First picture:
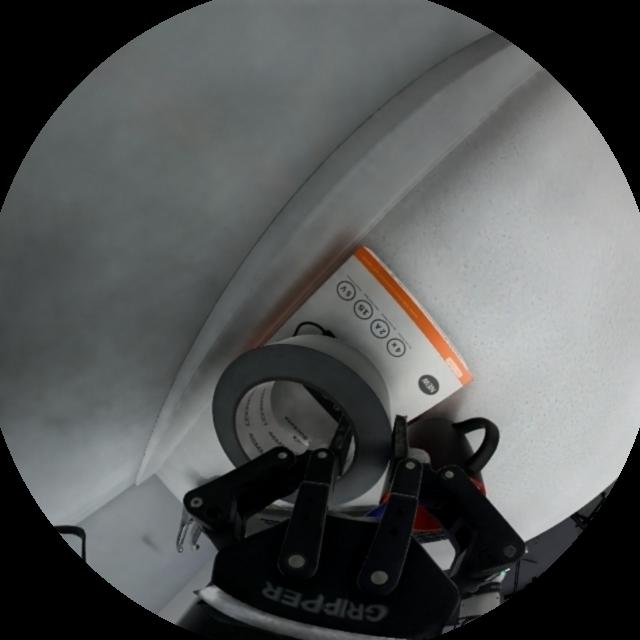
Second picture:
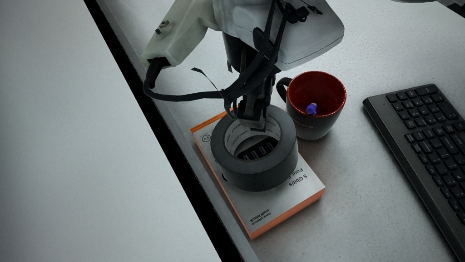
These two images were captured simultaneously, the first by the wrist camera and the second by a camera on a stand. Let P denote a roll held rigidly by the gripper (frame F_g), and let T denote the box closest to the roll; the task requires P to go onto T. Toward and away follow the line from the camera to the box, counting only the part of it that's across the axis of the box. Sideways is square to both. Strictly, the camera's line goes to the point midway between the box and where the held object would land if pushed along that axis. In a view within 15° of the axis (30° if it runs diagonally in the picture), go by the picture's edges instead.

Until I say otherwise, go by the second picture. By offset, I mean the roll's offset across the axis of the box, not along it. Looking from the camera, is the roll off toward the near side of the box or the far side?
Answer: Near side

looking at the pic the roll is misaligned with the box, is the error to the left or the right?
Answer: to the right

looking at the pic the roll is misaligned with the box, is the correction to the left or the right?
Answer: to the left

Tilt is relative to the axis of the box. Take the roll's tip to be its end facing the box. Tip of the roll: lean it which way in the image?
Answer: Left

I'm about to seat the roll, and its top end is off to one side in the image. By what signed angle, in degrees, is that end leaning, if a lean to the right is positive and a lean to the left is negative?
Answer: -8°

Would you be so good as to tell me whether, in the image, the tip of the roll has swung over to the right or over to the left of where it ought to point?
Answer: It has swung 8° over to the right.

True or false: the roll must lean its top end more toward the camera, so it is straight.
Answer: True
